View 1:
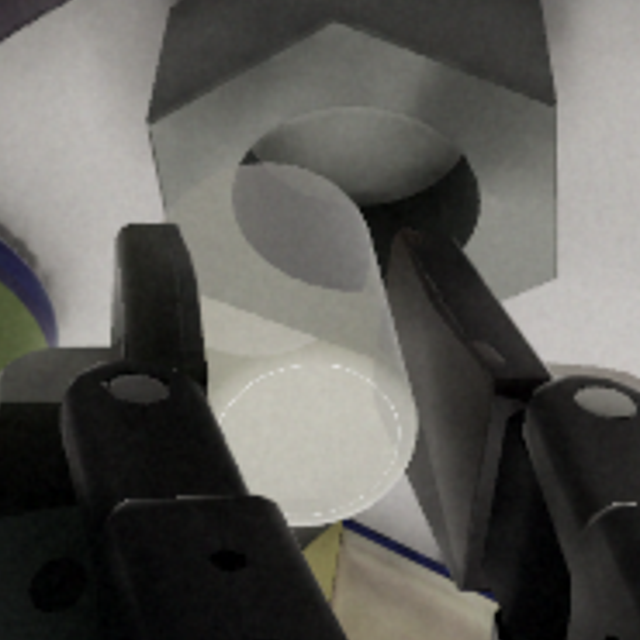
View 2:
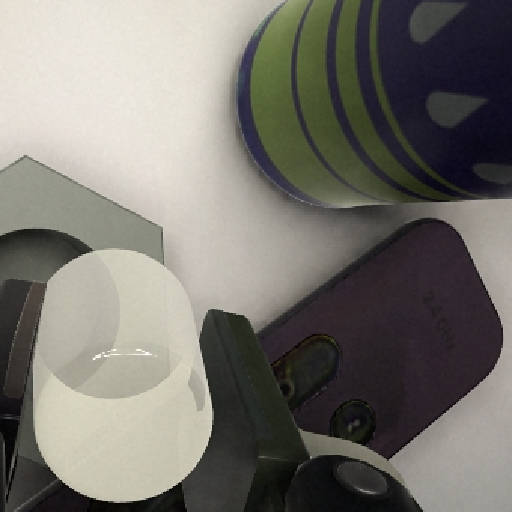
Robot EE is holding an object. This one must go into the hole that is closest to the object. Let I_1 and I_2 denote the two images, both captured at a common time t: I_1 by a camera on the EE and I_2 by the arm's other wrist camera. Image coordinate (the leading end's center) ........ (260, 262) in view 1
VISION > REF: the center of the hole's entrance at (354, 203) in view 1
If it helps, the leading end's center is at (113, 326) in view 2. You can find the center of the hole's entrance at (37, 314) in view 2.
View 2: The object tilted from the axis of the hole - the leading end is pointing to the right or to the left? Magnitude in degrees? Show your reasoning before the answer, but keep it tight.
Leading end at (113, 326)
30 mm back along its center line: (123, 406)
If it were straight, that would be at (172, 355)
The difference has a component of 46.6 px to the left
At about 7.47 px/mm, that's 46.6 / 7.47 = 6.2 mm
Its rear end leans asin(6.2 / 30) = 12° that way, so its leading end points to the right
Answer: 12° right
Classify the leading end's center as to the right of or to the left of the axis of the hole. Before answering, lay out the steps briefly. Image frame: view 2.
Leading end at (113, 326), hole at (37, 314)
Gap along the axis ≈ 12.0 mm
Pushed straight in, it lands at (96, 317)
Its miss has a component of 59.9 px to the right
Scale that way ≈ 5.48 px/mm
Offset = 59.9 / 5.48 = 10.9 mm
Answer: Right
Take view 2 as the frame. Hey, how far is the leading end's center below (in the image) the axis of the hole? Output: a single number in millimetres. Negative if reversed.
0.9
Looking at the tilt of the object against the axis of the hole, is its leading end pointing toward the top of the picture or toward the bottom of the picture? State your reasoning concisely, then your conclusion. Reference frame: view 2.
Leading end at (113, 326)
30 mm back along its center line: (123, 406)
If it were straight, that would be at (172, 355)
The difference has a component of 49.6 px toward the bottom of the picture
At about 7.71 px/mm, that's 49.6 / 7.71 = 6.4 mm
Its rear end leans asin(6.4 / 30) = 12° that way, so its leading end points toward the top of the picture
Answer: Up
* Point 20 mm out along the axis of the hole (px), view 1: (351, 317)
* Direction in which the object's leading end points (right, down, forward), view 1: [-0.03, -0.38, 0.93]
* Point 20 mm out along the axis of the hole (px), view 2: (57, 329)
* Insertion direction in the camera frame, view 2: [-0.31, -0.07, 0.95]
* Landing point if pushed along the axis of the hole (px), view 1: (266, 197)
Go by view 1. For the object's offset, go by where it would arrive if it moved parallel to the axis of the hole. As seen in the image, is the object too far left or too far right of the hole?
Too far left
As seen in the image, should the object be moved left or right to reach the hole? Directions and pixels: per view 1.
Right
